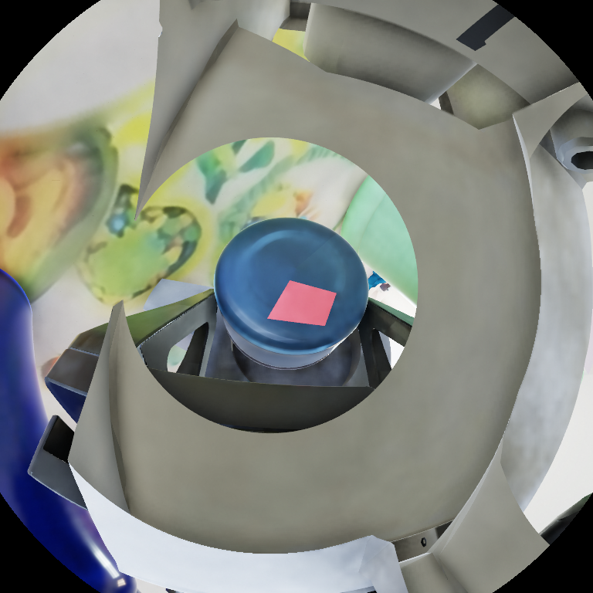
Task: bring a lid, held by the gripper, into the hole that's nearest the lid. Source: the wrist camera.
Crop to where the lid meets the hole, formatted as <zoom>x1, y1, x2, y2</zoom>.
<zoom>130, 190, 430, 490</zoom>
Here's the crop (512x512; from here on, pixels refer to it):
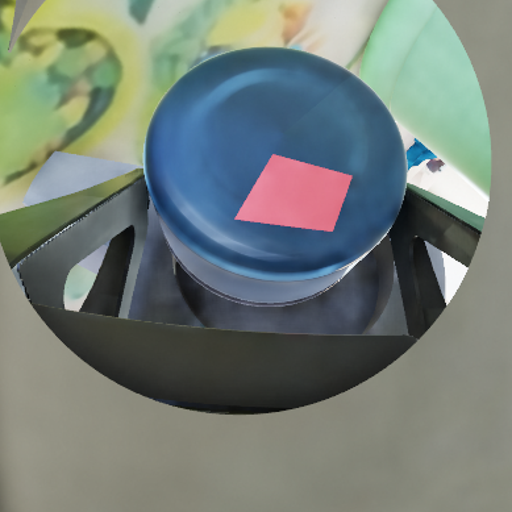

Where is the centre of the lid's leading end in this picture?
(265, 202)

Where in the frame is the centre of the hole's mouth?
(287, 249)

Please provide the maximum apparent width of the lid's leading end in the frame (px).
209 px

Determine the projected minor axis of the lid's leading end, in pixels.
188 px

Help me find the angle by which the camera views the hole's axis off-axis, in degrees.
29°

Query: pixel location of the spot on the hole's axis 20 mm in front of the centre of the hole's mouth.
(298, 217)

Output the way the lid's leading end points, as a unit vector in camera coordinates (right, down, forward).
[-0.15, 0.47, 0.87]

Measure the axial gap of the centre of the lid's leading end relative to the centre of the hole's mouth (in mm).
6.2 mm

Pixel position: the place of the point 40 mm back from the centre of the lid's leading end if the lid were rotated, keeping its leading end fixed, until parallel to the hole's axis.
(285, 116)

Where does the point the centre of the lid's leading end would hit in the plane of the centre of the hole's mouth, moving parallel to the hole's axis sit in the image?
(263, 212)

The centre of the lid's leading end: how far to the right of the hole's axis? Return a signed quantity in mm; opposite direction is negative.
-11.1

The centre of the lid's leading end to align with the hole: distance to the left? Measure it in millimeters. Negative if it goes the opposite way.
-11.1

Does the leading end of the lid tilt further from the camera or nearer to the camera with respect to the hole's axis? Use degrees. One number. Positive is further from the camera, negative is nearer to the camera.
8

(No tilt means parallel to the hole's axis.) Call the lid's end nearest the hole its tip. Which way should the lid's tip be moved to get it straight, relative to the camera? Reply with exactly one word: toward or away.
toward

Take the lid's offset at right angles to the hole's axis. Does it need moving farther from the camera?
No.

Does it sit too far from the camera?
Yes.
